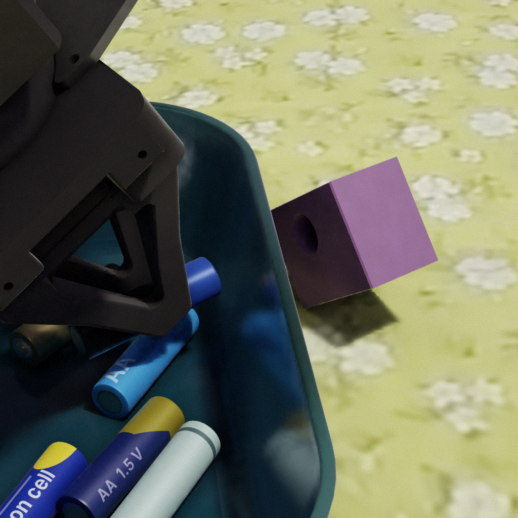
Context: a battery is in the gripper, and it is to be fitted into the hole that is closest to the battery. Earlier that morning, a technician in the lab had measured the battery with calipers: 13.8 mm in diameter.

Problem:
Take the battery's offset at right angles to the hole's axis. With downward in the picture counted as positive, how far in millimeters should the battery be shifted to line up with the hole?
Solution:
-1.1 mm
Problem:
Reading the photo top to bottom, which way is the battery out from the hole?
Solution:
Toward the bottom
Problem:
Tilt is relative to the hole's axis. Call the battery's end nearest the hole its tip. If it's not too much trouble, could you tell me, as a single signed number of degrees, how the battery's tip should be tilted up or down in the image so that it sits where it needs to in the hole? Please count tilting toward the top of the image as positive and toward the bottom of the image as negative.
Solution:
-4°
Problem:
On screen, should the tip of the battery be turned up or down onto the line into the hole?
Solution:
down
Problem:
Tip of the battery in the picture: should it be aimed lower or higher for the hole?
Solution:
lower
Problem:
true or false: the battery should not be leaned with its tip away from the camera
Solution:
false
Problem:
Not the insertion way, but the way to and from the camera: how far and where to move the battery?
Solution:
5.5 mm farther from the camera
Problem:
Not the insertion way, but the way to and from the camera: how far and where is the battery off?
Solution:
5.5 mm too close to the camera
